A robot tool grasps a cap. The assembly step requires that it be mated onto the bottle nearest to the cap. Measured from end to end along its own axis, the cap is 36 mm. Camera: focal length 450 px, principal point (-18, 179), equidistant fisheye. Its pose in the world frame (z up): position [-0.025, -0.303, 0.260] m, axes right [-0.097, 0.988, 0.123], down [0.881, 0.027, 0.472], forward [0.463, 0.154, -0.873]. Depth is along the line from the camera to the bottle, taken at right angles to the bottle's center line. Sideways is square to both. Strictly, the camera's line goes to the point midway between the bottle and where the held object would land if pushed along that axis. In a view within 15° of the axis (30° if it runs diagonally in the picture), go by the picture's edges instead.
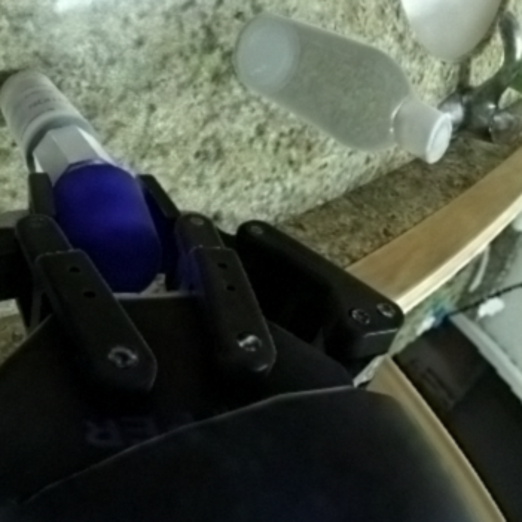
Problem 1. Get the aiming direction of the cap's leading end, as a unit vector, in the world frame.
[-0.12, 0.16, -0.98]
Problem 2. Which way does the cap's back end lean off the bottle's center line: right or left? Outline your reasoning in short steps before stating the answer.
Leading end at (94, 205)
30 mm back along its center line: (107, 264)
If it were straight, that would be at (125, 255)
The difference has a component of 19.0 px left
At about 3.2 px/mm, that's 19.0 / 3.2 = 5.9 mm
Its back end leans asin(5.9 / 30) = 11° that way, so its leading end points right
Final answer: left
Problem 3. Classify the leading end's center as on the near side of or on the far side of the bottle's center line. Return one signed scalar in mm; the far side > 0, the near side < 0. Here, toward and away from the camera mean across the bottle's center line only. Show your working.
Leading end at (94, 205), bottle at (87, 192)
Gap along the axis ≈ 11.9 mm
Pushed straight on, it lands at (84, 189)
Its miss has a component of 3.9 px to the near side
Scale that way ≈ 2.09 px/mm
Offset = 3.9 / 2.09 = 1.9 mm
Final answer: -1.9
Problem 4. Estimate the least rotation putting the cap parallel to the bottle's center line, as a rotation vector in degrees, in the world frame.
[-9, -7, 0]
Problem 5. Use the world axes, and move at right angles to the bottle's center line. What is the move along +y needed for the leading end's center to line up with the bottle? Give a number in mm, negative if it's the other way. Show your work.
Move right ≈ 0.7 mm, along [-0.64, 0.77, 0.00]
Move to the far side ≈ 1.9 mm, along [0.77, 0.64, 0.00]
y: 0.7 × 0.77 + 1.9 × 0.64 = 1.8 mm
Final answer: 1.8
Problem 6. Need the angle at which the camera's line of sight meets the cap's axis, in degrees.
39
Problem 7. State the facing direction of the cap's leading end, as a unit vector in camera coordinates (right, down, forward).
[0.05, -0.56, 0.83]
